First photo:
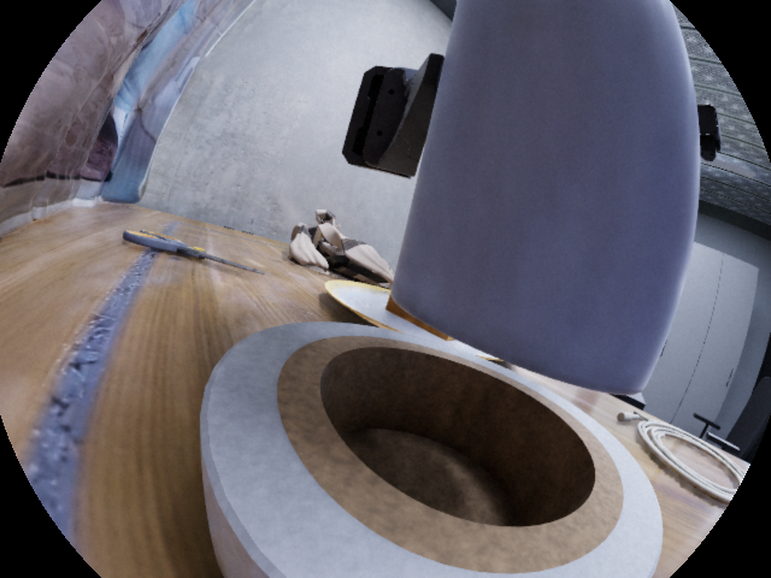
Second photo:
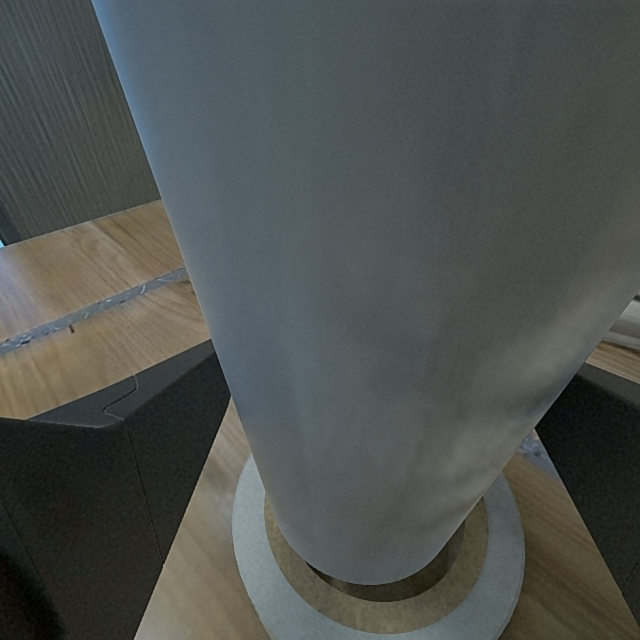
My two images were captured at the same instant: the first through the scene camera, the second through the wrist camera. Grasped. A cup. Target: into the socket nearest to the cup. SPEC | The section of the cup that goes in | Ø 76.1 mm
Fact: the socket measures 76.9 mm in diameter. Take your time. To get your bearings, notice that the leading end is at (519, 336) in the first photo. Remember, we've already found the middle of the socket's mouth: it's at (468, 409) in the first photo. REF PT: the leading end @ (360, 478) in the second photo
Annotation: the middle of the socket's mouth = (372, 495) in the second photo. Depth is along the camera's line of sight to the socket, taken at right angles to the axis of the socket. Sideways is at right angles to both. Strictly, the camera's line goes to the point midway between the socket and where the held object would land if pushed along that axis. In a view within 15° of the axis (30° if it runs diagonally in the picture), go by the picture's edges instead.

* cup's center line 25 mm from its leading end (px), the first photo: (547, 245)
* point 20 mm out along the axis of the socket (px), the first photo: (500, 340)
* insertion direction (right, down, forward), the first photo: [-0.31, 0.94, 0.12]
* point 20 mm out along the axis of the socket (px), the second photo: (375, 471)
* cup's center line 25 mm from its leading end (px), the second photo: (365, 442)
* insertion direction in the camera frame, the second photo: [0.03, 0.78, 0.63]
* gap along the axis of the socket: 21.9 mm
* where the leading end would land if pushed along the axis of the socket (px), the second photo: (358, 504)
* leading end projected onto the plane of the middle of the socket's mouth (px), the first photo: (486, 407)
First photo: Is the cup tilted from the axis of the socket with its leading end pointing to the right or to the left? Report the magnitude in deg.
1.3° right
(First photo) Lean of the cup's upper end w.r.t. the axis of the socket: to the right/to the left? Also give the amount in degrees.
1.3° left
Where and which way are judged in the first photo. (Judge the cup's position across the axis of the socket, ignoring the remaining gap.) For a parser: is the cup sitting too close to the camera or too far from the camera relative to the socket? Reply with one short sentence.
It is too far from the camera.
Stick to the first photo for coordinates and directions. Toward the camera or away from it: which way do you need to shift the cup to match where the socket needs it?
Toward
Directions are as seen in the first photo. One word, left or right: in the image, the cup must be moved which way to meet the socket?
left
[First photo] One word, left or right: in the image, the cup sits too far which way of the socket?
right
